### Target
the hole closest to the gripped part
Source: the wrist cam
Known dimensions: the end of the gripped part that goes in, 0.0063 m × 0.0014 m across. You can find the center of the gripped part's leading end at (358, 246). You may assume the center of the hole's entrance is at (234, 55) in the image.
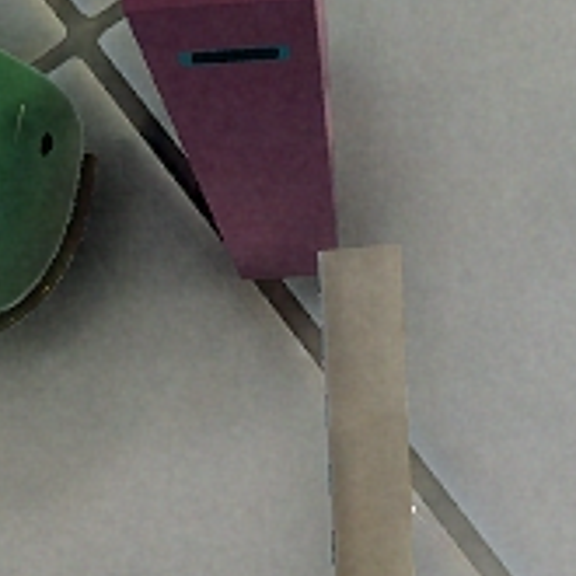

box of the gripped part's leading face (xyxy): [317, 244, 400, 248]
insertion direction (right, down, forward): [-0.05, -0.98, 0.19]
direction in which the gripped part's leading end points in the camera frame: [-0.05, -1.00, -0.08]
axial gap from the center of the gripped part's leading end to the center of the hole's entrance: 14.5 mm
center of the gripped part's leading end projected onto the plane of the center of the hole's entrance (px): (348, 74)
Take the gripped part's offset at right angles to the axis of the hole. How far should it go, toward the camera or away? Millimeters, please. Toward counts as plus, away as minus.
+4.2 mm
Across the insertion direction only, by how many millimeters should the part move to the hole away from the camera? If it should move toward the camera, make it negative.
-4.2 mm
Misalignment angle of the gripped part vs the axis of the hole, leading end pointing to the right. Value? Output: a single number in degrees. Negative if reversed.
0
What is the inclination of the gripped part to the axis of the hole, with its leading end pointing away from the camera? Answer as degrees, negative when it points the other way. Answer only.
-16
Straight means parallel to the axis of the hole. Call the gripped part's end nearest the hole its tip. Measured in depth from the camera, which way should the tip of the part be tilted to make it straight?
Away from the camera
